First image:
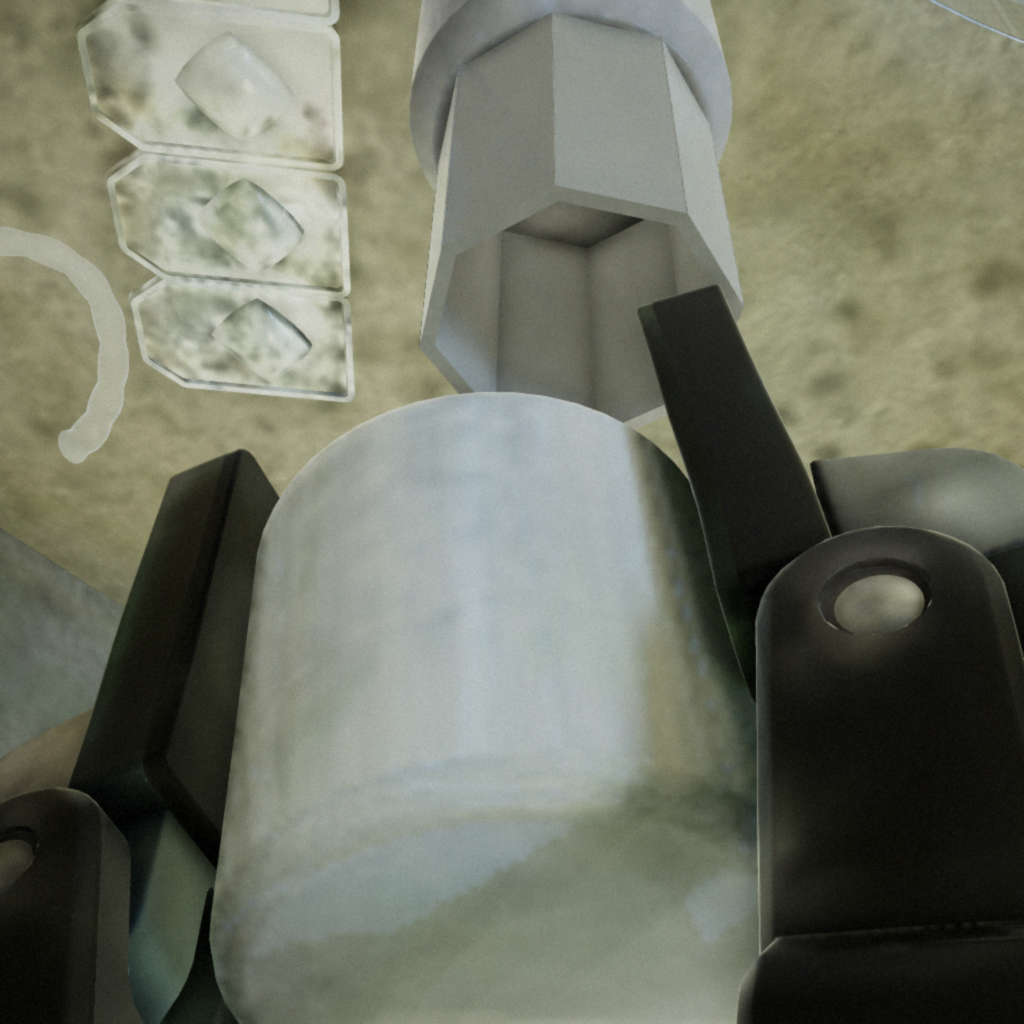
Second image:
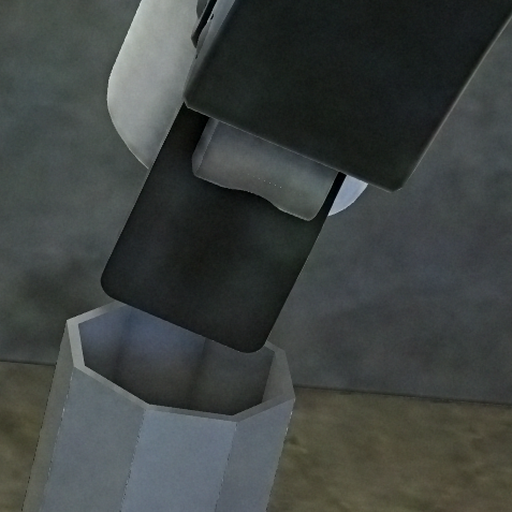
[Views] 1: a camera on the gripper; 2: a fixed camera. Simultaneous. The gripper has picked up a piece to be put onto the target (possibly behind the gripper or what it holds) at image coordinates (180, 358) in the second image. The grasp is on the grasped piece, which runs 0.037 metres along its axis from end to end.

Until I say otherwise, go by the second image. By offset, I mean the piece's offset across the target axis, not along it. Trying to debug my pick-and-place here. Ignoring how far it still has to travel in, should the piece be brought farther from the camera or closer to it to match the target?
Closer
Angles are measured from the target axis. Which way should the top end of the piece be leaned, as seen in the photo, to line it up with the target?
Left
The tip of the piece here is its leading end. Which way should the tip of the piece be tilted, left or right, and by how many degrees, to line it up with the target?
Right, 8 degrees
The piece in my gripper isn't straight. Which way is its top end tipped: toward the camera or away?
Toward the camera.
